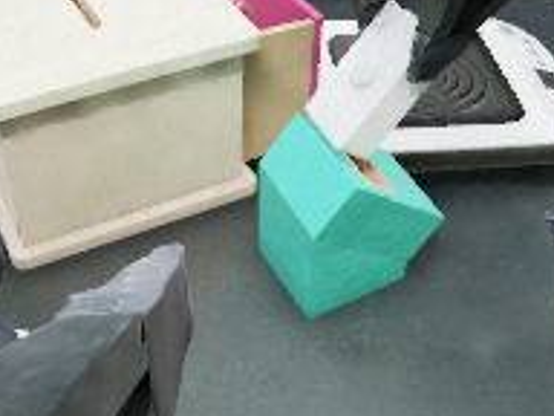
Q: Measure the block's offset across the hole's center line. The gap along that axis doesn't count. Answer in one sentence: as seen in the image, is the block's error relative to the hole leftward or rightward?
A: Its error is leftward.
